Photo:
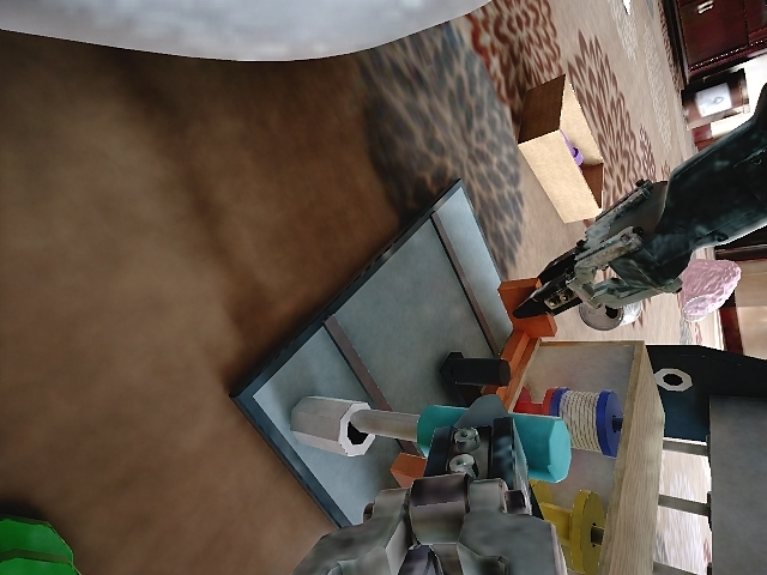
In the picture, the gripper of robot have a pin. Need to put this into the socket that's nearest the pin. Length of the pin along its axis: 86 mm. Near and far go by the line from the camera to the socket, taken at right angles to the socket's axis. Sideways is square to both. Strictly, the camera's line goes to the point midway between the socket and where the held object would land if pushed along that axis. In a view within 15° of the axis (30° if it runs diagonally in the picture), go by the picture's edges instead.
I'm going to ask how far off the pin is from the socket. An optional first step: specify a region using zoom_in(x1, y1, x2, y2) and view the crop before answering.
zoom_in(280, 350, 410, 480)
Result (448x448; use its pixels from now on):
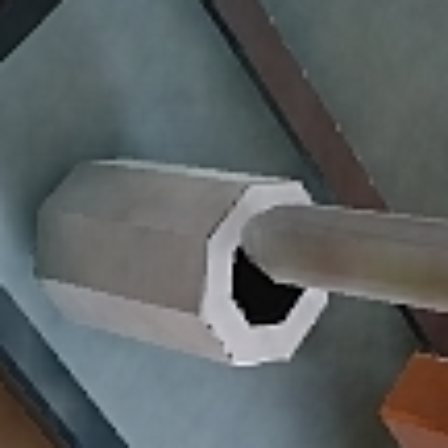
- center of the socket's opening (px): (270,271)
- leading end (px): (255,237)
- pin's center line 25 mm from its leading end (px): (408,259)
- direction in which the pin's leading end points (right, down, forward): [-0.73, 0.12, 0.67]
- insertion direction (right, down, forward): [-0.73, 0.10, 0.68]
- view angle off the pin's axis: 43.5 degrees
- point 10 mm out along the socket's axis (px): (326,282)
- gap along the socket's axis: 2.7 mm
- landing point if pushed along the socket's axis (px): (240,234)

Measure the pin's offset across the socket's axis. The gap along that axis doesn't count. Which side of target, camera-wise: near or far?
Near.

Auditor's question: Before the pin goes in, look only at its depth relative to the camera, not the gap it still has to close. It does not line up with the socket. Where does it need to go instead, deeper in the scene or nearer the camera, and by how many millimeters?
Deeper in the scene, 6.3 mm

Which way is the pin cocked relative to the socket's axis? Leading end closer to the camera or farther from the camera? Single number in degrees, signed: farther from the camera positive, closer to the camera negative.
0.0

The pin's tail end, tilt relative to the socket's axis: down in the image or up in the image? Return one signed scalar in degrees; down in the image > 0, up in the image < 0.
-1.1

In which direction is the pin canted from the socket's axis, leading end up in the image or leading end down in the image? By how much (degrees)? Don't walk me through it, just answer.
down, 1.1 degrees
